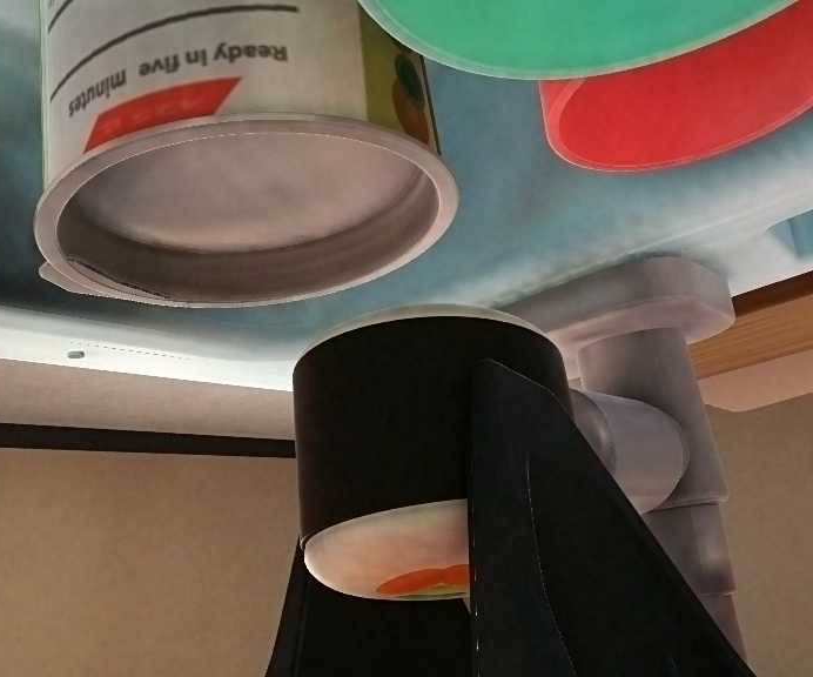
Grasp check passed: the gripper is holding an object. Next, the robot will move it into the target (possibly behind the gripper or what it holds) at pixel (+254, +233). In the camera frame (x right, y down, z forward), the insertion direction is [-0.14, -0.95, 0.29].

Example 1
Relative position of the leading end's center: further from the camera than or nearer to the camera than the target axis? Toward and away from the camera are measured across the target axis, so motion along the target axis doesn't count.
Nearer

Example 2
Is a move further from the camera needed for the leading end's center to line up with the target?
Yes

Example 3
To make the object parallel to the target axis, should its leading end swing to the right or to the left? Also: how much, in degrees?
Left, 2°

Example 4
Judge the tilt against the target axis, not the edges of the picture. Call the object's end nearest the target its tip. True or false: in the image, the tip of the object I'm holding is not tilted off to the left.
True

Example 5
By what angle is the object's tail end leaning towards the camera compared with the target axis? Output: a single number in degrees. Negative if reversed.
11

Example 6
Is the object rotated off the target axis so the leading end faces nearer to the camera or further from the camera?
Further
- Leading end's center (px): (426, 345)
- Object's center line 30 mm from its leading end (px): (456, 561)
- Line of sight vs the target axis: 65°
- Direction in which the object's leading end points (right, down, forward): [-0.09, -0.88, 0.46]
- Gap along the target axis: 25.7 mm
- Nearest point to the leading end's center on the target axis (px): (271, 387)
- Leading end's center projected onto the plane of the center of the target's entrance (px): (399, 181)
